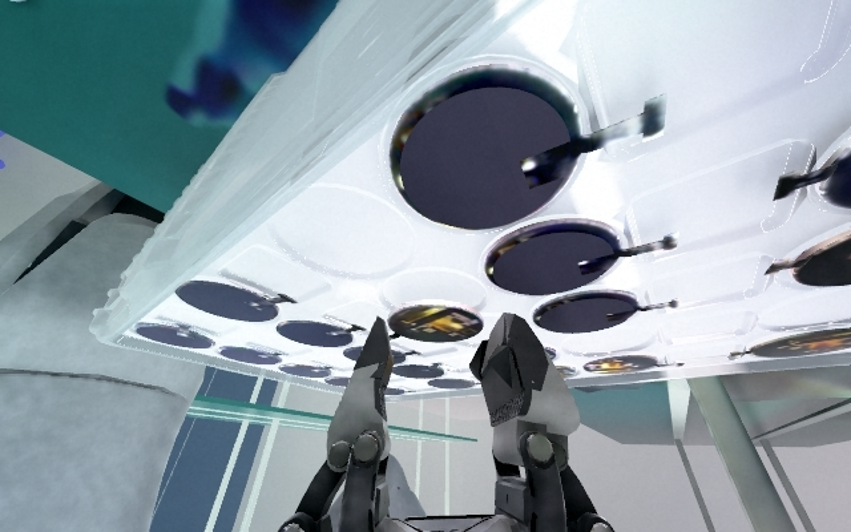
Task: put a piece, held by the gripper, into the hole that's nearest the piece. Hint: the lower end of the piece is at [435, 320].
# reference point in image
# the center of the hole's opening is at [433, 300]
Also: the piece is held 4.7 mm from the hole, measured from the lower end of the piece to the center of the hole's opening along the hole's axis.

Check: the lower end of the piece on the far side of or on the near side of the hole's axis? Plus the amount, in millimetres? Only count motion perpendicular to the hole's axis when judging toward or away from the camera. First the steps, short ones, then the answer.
Leading end at [435, 320], hole at [433, 300]
Gap along the axis ≈ 4.7 mm
Pushed straight in, it lands at [435, 311]
Its miss has a component of 11.4 px to the far side
Scale that way ≈ 0.92 px/mm
Offset = 11.4 / 0.92 = 12.4 mm
Answer: Far side, 12.4 mm
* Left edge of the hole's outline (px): [379, 298]
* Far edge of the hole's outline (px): [432, 321]
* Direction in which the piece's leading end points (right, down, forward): [0.04, -0.83, 0.56]
